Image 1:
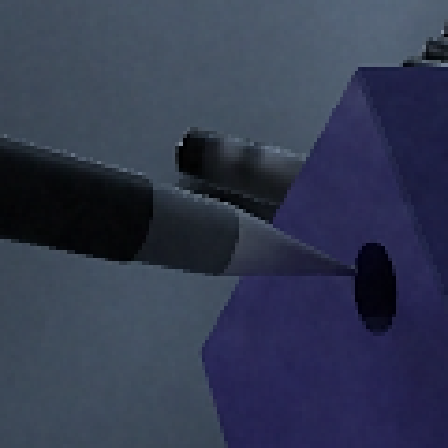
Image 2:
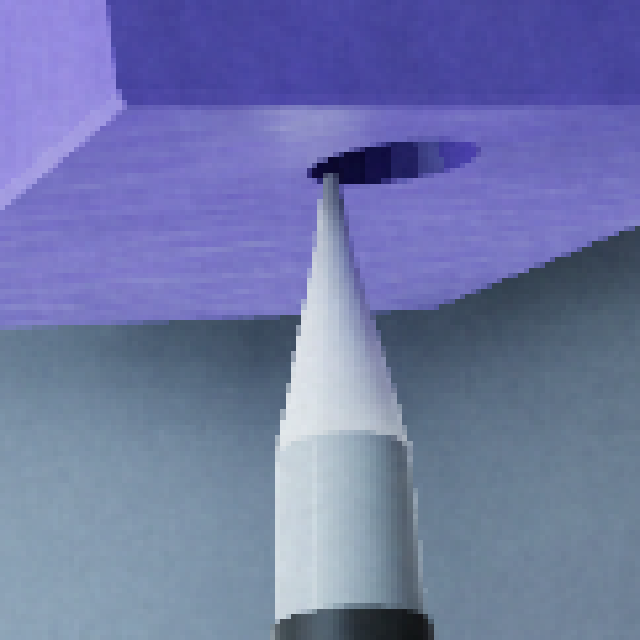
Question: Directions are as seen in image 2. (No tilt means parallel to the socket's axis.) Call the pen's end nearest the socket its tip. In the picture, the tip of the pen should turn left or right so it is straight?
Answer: left
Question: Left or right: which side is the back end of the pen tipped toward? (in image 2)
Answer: Left
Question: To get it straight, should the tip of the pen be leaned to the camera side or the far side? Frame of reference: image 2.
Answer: Lean it 16° to the camera side.
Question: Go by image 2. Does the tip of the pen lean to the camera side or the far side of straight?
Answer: It leans to the far side, by 16°.
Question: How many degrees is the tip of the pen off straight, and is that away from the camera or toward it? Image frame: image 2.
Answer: 16°, away from the camera
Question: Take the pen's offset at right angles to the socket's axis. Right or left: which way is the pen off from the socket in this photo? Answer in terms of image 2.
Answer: It's off to the left.
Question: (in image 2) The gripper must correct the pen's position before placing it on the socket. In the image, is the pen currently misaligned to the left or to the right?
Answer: To the left
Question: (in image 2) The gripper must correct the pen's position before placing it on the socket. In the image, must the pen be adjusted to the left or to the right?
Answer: To the right
